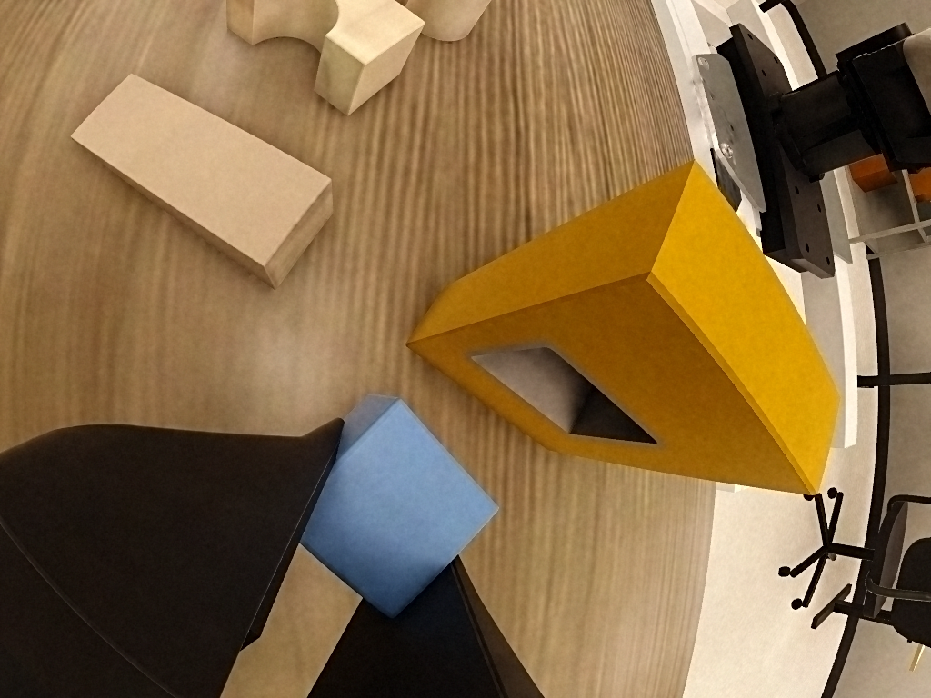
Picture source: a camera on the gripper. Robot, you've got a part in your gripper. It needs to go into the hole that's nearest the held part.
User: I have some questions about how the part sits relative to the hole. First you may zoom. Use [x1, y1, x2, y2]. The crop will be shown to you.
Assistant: [260, 118, 840, 698]
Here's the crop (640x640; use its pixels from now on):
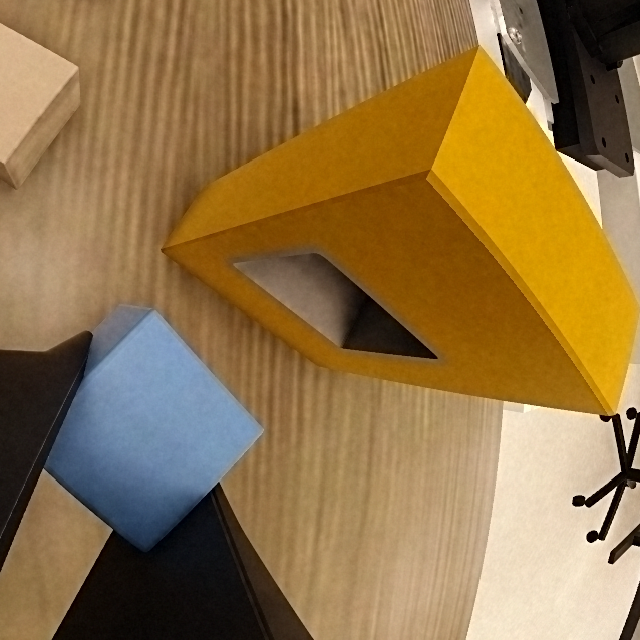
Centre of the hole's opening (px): (332, 310)
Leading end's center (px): (186, 363)
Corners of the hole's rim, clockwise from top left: (230, 263), (317, 251), (442, 361), (340, 348)
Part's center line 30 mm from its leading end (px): (72, 473)
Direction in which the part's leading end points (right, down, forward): [0.68, -0.64, 0.35]
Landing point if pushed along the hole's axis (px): (250, 260)
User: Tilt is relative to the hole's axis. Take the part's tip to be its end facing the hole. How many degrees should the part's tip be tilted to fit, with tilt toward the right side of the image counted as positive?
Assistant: -13°
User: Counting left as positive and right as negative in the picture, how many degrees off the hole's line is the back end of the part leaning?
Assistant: 13°
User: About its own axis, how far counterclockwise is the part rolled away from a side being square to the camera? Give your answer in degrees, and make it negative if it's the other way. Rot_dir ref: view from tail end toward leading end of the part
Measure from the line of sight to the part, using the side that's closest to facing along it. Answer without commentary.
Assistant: -18
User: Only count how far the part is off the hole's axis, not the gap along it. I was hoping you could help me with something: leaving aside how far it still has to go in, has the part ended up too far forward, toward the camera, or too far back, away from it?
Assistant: forward
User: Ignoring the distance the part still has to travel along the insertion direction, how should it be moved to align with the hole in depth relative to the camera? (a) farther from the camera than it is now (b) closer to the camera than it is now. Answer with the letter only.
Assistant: a
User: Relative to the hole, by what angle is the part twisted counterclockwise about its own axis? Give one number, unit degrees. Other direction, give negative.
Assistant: 0
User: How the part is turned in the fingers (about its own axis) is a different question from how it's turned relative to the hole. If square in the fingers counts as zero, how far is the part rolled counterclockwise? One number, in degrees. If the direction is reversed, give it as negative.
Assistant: -1
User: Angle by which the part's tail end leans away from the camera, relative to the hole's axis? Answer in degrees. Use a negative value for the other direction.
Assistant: -6
